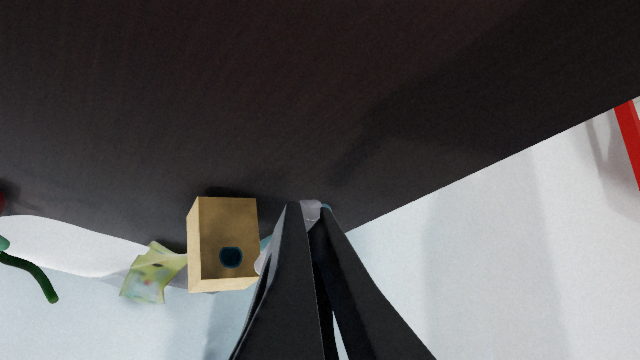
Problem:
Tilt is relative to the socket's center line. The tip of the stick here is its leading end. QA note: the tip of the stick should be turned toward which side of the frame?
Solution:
Left

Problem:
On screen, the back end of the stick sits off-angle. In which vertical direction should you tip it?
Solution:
Down

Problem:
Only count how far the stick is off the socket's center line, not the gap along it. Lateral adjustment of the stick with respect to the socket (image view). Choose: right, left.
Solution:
Left

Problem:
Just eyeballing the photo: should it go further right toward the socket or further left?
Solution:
It should go further left.

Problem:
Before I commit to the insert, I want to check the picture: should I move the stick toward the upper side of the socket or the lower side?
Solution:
Move it toward the upper side in the picture.

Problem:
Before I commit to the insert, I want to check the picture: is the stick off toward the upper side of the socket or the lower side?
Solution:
It's off toward the lower side in the picture.
